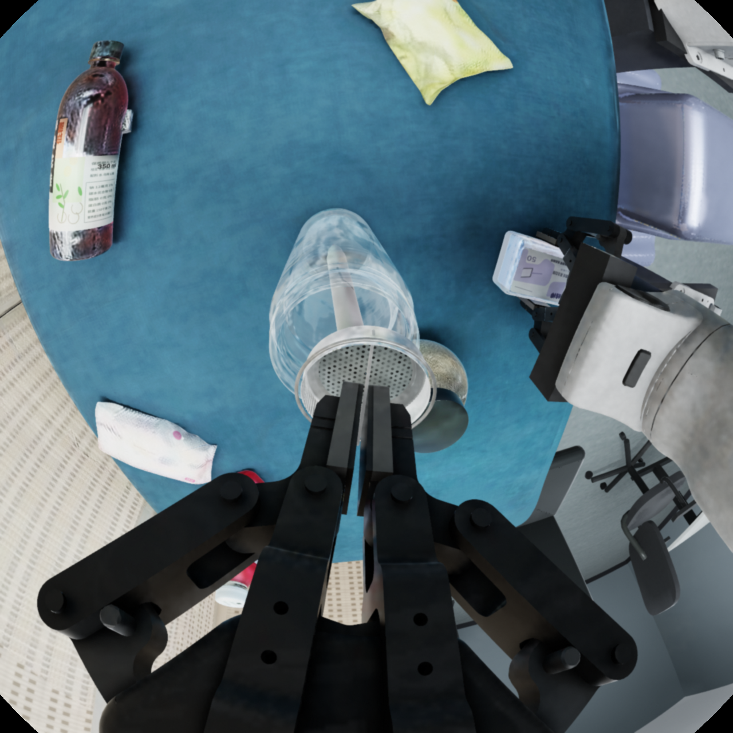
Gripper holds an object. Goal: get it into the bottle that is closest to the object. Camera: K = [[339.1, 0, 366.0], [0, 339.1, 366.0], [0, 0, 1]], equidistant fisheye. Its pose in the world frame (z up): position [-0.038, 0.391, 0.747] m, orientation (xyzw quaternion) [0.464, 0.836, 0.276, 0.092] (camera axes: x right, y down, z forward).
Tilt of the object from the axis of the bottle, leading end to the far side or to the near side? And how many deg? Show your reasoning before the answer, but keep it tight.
Leading end at [365, 372]
10 mm back along its center line: [365, 390]
If it were straight, that would be at [368, 388]
The difference has a component of 2.1 px to the far side
At about 2.18 px/mm, that's 2.1 / 2.18 = 1.0 mm
Its rear end leans asin(1.0 / 10) = 6° that way, so its leading end points to the near side
=> Near side, 6 degrees
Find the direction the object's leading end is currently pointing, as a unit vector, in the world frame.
[-0.14, 0.02, -0.99]
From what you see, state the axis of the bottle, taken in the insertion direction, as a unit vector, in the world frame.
[0.00, 0.00, -1.00]
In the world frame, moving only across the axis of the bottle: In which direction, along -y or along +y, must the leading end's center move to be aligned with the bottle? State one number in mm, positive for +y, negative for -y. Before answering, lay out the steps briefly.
Move right ≈ -6.6 mm, along [-0.63, 0.77, 0.00]
Move to the far side ≈ -7.3 mm, along [0.77, 0.63, 0.00]
y: -6.6 × 0.77 + -7.3 × 0.63 = -9.7 mm
=> -9.7
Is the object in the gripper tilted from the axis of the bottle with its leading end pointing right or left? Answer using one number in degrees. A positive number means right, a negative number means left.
6
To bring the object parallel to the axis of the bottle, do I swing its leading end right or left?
Left
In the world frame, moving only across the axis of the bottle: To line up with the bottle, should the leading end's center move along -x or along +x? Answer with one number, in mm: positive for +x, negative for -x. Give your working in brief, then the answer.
Move right ≈ -6.6 mm, along [-0.63, 0.77, 0.00]
Move to the far side ≈ -7.3 mm, along [0.77, 0.63, 0.00]
x: -6.6 × -0.63 + -7.3 × 0.77 = -1.5 mm
=> -1.5
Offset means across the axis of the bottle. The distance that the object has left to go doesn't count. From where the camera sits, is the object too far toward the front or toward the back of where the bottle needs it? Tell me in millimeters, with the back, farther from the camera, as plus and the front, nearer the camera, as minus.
+7.3 mm
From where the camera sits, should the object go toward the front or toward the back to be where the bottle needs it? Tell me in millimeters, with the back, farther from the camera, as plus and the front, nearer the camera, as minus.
-7.3 mm
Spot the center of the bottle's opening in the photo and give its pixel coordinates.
[345, 352]
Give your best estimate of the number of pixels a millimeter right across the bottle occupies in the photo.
2.6
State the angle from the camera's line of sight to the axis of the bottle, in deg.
31 degrees
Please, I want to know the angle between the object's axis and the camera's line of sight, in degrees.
40 degrees
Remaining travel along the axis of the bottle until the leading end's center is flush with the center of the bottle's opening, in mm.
5.1 mm
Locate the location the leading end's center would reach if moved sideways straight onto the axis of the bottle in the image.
[346, 359]
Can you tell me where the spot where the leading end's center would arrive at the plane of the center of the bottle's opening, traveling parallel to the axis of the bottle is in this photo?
[364, 365]
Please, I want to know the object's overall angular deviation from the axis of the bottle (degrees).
8 degrees
